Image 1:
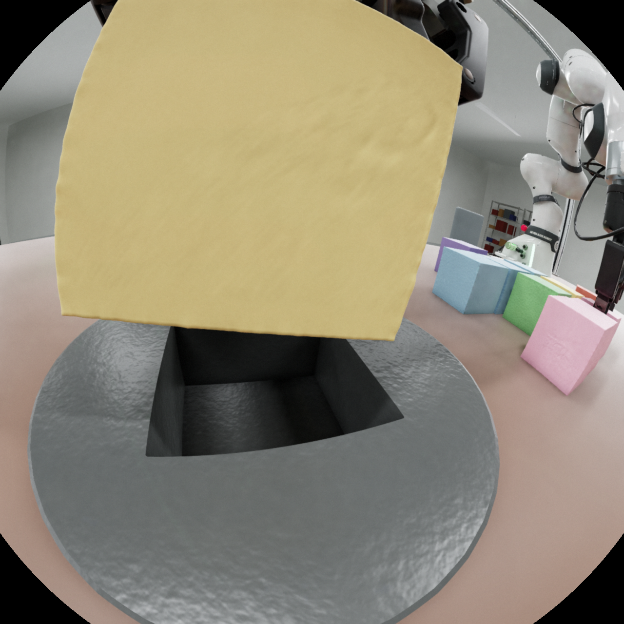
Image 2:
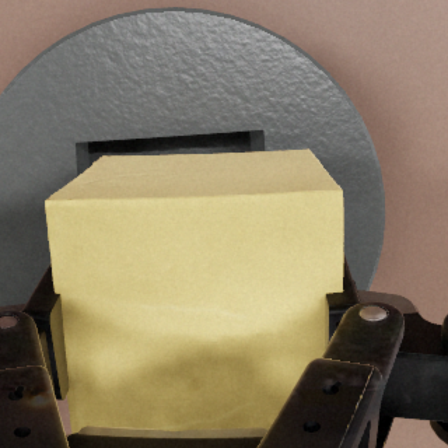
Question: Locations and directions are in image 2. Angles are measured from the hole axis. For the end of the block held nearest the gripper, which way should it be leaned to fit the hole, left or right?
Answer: right
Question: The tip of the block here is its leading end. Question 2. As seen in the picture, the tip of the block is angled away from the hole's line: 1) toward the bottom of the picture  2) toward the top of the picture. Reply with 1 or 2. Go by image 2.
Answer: 2
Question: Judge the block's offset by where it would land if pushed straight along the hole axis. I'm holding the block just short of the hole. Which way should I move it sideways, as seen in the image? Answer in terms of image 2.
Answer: Left.
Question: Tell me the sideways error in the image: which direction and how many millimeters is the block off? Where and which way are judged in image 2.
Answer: Right, 9.4 mm
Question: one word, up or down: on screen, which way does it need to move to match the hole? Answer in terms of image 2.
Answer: up
